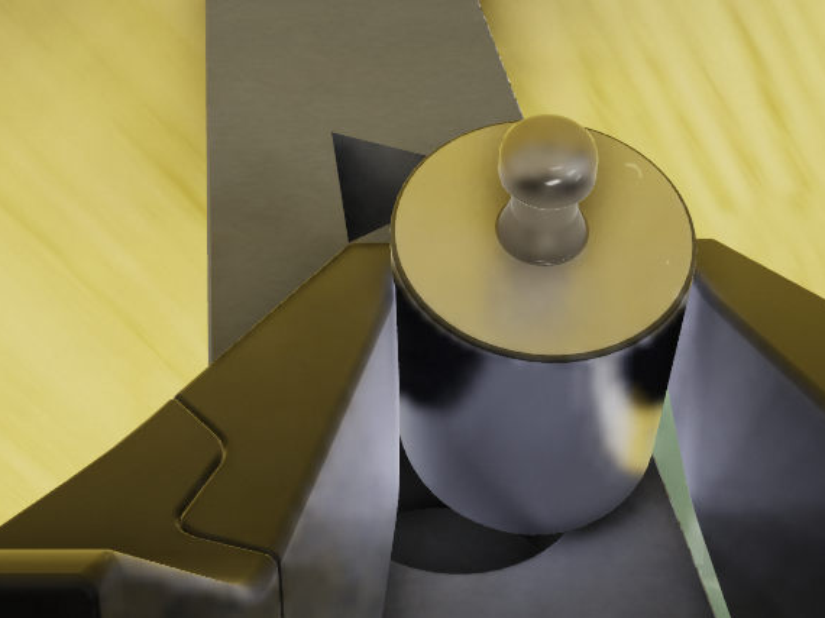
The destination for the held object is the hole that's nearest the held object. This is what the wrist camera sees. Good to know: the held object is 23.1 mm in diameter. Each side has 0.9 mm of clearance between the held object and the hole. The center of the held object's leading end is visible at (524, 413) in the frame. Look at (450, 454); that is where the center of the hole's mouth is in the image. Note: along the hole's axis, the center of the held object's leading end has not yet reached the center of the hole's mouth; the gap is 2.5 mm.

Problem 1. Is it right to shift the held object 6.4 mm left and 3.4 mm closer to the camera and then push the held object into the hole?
Not yet. Tilt the held object's tail end 13° farther from the camera, pivoting on its leading end. Then make that move, and push it straight in.

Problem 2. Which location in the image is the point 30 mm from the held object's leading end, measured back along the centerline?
(544, 202)

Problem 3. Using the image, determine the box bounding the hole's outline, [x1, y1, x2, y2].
[313, 356, 590, 573]

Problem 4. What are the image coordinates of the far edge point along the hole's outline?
(460, 356)

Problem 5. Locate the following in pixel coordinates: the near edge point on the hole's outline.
(439, 573)

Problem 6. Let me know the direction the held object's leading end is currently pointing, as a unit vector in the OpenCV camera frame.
[0.04, 0.71, 0.70]

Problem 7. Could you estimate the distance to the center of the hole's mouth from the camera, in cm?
12.0 cm

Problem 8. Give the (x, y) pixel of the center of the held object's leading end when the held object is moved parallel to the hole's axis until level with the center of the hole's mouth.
(523, 433)

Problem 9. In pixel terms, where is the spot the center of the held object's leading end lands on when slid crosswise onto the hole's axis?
(451, 435)
